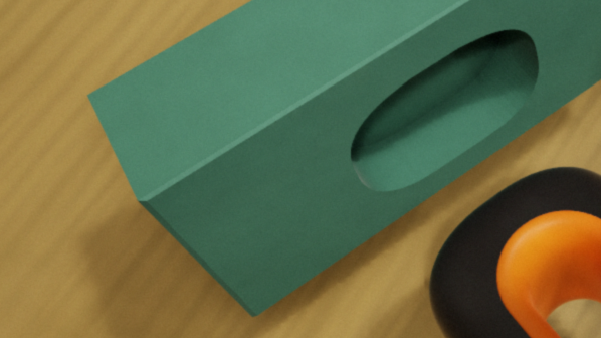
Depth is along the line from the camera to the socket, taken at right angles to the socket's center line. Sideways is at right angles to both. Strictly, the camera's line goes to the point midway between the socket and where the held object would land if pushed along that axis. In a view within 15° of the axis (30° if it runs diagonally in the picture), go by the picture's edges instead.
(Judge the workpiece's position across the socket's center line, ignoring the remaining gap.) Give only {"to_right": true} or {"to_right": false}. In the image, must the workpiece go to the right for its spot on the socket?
{"to_right": true}
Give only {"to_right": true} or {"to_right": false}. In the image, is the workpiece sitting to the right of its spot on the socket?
{"to_right": false}
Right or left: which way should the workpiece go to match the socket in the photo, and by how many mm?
Right, 6 mm
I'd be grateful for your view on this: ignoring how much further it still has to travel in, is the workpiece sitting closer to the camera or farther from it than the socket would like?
farther
